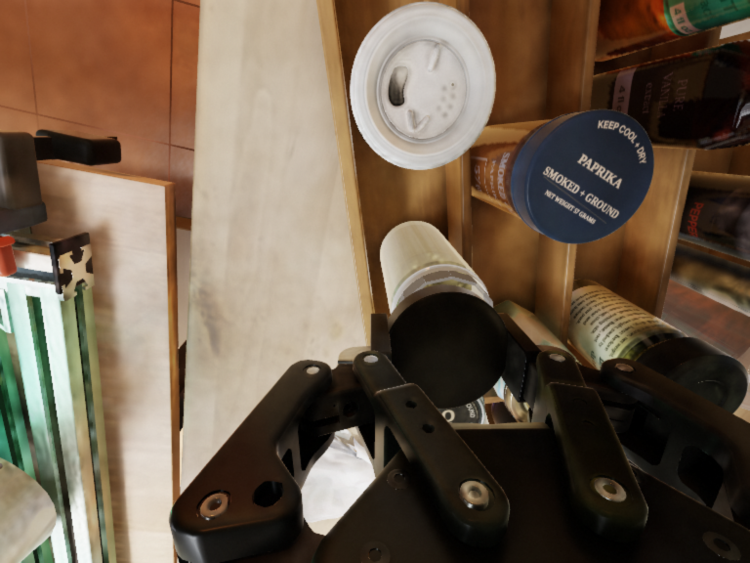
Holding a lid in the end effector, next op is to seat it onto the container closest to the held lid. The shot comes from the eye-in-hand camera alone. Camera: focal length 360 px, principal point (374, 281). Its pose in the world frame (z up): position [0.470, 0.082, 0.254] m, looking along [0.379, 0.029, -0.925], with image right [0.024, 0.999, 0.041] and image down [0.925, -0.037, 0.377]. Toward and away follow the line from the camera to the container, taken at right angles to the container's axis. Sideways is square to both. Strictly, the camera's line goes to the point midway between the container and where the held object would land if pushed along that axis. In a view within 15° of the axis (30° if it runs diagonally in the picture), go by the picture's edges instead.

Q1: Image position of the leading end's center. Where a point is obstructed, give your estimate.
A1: (440, 341)
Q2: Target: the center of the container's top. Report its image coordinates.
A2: (446, 322)
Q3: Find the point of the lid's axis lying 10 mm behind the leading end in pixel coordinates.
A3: (446, 350)
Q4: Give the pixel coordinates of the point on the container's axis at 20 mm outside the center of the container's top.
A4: (457, 347)
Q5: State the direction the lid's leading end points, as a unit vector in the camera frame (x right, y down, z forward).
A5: [-0.04, -0.23, 0.97]
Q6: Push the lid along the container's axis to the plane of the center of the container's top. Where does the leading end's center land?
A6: (437, 332)
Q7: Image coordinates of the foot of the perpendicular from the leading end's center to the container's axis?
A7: (449, 331)
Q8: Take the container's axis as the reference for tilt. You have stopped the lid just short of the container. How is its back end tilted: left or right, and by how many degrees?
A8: Right, 3°
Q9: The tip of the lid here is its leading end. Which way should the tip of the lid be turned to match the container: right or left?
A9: Right
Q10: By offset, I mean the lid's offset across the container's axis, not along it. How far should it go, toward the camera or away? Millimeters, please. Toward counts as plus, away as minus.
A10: +3 mm
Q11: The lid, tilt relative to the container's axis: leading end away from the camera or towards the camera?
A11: Away
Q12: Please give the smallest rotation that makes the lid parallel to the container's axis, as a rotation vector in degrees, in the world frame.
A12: [0, 9, 0]
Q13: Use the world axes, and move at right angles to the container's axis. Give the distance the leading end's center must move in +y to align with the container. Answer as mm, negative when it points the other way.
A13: 4
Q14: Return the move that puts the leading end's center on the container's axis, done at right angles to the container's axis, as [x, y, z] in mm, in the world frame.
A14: [-4.7, 3.7, 0.0]
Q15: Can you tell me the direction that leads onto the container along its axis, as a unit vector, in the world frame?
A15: [0.00, 0.00, -1.00]
